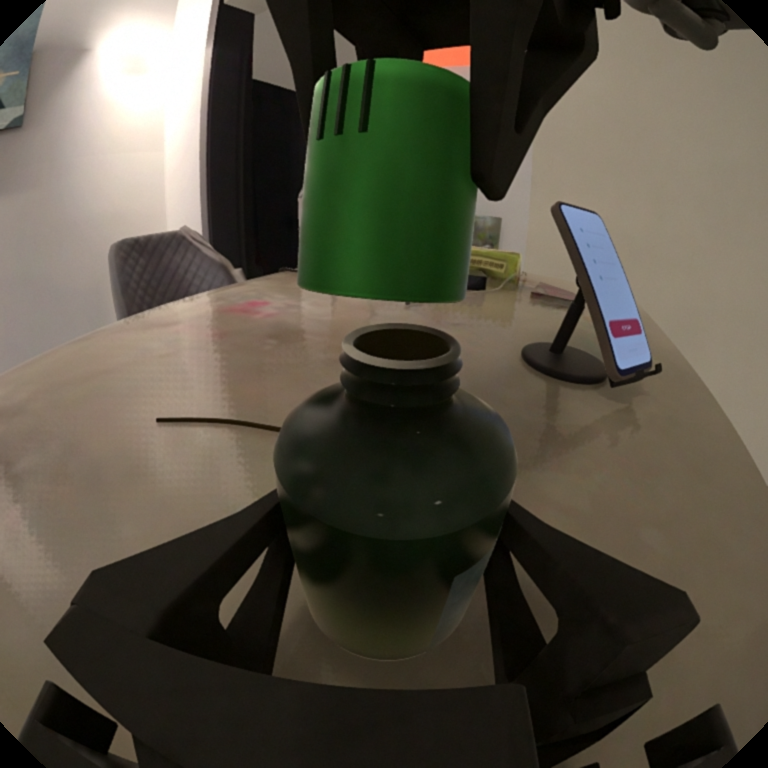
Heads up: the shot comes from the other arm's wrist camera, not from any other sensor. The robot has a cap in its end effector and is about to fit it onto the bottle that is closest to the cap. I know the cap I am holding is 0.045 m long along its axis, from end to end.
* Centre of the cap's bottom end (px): x=381, y=289
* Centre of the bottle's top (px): x=402, y=339
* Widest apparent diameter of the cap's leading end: 168 px
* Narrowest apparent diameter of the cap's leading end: 19 px
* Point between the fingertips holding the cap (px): x=401, y=188
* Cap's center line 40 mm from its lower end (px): x=397, y=115
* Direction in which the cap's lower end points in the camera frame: [-0.09, 0.93, 0.37]
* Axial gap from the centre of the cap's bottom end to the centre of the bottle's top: 9 mm
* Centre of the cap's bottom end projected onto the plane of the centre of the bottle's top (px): x=380, y=328
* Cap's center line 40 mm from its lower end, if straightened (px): x=386, y=109
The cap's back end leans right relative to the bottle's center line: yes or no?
Yes
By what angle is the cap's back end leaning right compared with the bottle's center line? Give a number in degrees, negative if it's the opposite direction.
3
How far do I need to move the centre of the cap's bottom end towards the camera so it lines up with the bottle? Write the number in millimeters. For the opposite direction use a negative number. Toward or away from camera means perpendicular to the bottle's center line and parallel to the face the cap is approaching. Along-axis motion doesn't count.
7
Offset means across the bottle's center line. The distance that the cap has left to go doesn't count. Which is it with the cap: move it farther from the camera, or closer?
Move it closer to the camera, 7 mm.
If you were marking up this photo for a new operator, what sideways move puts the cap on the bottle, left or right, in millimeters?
Right, 5 mm
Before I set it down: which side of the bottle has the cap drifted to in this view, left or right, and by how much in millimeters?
Left, 5 millimeters
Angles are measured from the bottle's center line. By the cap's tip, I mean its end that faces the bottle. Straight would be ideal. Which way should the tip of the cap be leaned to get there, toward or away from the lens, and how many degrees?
Away from the lens, 6°
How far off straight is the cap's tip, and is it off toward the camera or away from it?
6°, toward the camera
